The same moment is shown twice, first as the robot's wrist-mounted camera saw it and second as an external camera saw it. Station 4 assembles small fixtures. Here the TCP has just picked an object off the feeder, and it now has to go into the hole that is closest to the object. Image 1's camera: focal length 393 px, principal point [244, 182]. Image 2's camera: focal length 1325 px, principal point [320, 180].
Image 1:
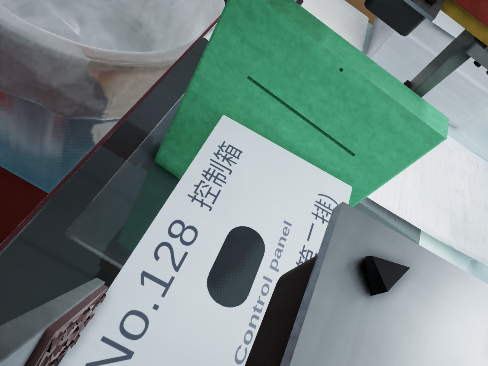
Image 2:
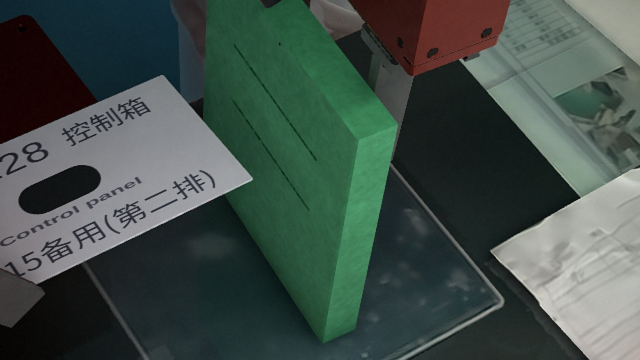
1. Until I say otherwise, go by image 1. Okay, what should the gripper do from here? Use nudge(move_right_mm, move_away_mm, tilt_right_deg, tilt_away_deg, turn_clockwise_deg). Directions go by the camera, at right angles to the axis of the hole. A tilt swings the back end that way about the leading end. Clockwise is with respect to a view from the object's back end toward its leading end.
nudge(-3.1, 3.5, -4, -1, 5)
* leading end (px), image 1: [288, 151]
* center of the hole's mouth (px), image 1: [301, 116]
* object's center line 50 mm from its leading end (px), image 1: [258, 221]
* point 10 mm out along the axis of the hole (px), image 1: [296, 125]
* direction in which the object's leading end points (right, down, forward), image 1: [0.35, -0.68, 0.64]
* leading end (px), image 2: [206, 125]
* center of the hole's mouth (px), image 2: [274, 100]
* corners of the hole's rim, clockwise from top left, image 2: [234, 43], [316, 158], [316, 161], [234, 46]
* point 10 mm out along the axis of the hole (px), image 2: [255, 107]
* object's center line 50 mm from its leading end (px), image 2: [110, 169]
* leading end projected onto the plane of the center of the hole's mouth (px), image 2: [277, 98]
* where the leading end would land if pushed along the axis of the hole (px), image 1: [308, 114]

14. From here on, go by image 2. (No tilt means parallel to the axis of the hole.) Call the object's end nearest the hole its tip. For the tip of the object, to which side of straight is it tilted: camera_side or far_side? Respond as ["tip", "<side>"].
["tip", "far_side"]
